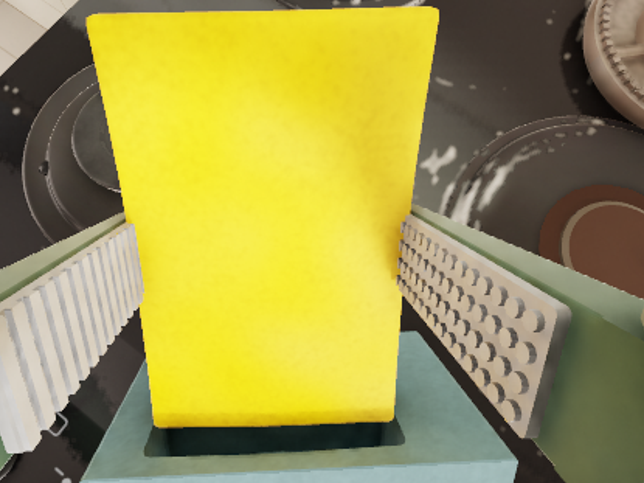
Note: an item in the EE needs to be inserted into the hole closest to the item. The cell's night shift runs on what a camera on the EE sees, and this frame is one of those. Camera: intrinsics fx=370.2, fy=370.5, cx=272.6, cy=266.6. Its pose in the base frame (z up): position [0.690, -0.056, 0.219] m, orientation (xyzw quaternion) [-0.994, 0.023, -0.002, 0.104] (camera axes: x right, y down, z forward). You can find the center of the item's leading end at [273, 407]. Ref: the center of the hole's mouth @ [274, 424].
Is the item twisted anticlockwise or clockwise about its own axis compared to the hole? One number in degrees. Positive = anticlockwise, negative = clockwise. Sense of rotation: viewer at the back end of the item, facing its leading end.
-1

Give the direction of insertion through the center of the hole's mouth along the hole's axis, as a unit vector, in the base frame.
[0.00, -0.85, -0.52]

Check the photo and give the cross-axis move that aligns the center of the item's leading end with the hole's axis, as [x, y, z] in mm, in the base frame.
[-0.1, -2.8, 4.6]

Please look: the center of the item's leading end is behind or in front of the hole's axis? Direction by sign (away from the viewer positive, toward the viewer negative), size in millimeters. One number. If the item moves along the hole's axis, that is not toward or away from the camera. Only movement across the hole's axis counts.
+5.4

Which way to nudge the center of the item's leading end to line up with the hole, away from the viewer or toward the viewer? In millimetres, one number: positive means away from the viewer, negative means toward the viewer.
-5.4

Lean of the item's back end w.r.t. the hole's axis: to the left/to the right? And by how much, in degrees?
right, 1°
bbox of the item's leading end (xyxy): [152, 386, 395, 431]
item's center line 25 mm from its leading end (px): [272, 346]
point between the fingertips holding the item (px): [269, 239]
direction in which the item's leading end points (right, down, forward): [0.02, 0.94, 0.34]
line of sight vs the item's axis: 49°
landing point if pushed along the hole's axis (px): [274, 413]
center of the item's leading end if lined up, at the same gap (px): [273, 418]
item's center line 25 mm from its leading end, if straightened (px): [270, 346]
